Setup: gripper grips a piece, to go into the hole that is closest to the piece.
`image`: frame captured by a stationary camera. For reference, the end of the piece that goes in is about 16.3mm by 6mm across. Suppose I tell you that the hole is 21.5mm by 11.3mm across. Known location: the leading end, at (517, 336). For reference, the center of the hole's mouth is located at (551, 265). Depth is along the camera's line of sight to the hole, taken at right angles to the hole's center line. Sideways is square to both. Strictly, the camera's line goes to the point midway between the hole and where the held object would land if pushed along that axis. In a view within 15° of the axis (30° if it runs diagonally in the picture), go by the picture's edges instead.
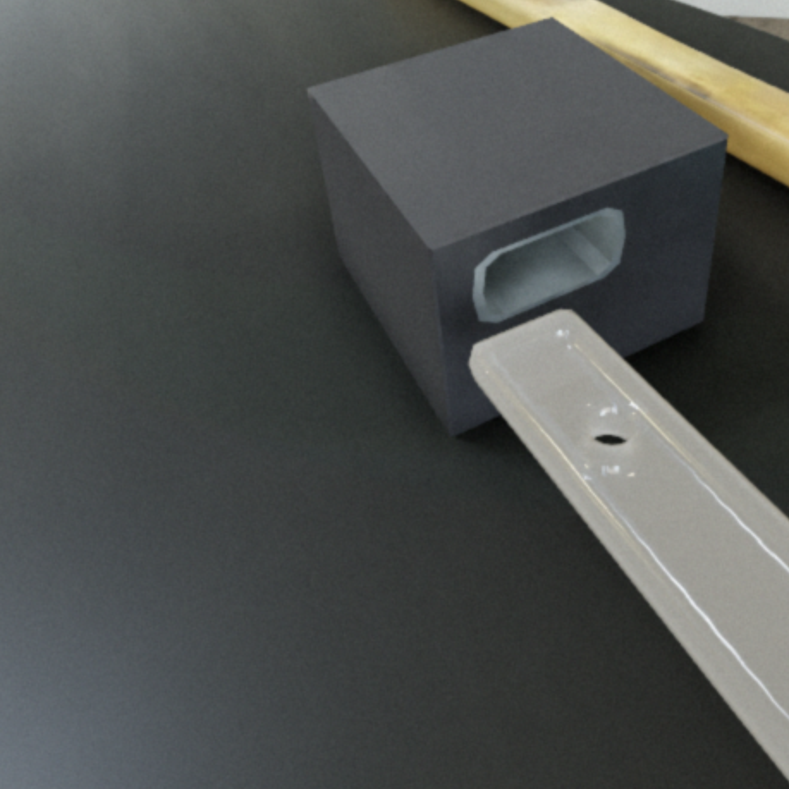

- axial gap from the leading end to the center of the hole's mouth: 7.4 mm
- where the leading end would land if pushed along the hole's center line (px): (490, 302)
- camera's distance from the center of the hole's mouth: 12.0 cm
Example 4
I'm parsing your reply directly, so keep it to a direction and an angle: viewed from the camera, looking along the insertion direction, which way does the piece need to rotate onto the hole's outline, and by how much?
counterclockwise 3°
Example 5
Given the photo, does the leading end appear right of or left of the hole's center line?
left
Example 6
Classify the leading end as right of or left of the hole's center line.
left
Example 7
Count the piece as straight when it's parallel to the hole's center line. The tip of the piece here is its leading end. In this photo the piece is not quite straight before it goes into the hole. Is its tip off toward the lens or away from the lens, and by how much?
Away from the lens, 3°
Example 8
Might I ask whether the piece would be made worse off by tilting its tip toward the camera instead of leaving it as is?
No
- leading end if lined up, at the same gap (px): (581, 297)
